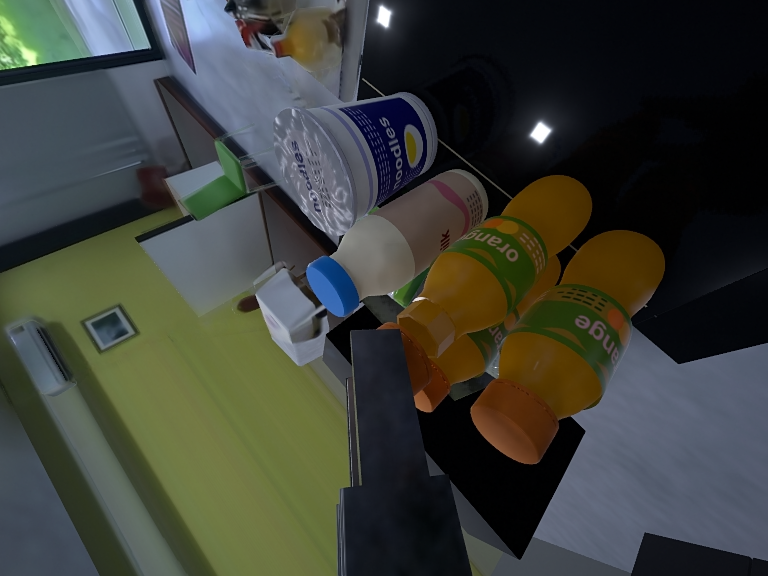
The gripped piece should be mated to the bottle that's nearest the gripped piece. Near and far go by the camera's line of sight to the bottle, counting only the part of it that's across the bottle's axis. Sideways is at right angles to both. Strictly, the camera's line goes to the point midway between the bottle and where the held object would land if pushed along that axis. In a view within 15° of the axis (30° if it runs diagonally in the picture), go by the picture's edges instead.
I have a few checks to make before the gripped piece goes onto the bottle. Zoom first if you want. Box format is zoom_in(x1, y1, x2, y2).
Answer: zoom_in(340, 280, 470, 410)
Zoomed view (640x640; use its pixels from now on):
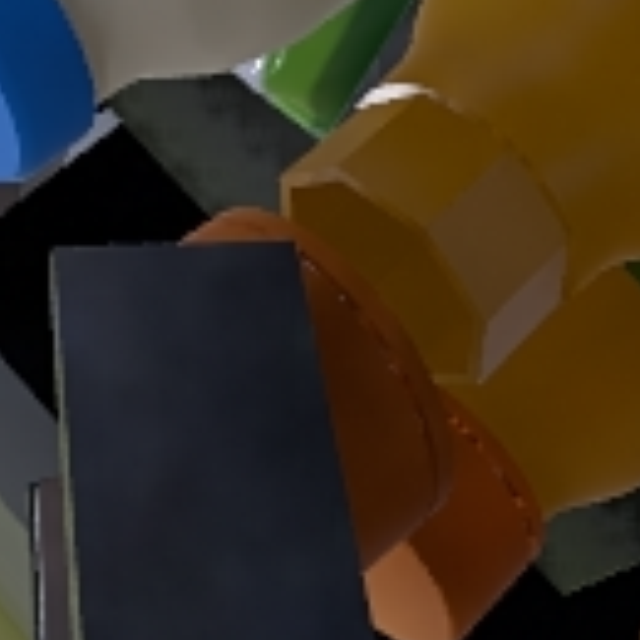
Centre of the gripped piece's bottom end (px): [322, 361]
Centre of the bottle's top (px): [377, 279]
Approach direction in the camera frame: [0.70, -0.53, 0.47]
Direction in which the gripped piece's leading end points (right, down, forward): [0.74, -0.43, 0.51]
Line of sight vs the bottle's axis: 63°
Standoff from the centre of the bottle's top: 10.7 mm
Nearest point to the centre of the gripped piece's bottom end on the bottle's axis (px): [301, 350]
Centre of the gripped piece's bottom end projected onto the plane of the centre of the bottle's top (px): [398, 289]
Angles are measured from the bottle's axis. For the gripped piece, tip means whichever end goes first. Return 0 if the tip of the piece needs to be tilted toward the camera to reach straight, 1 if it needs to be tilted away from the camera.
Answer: 0
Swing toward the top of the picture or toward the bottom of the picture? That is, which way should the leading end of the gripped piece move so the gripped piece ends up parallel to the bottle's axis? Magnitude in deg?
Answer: Up, 5°
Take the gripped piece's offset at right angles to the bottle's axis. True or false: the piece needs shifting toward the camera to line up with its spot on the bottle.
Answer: False
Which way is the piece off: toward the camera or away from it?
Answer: Toward the camera, 1.8 mm.
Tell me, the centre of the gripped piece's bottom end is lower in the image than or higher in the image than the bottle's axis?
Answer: Lower
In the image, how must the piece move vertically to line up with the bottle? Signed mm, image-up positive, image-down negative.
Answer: +2.0 mm
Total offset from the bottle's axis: 2.7 mm
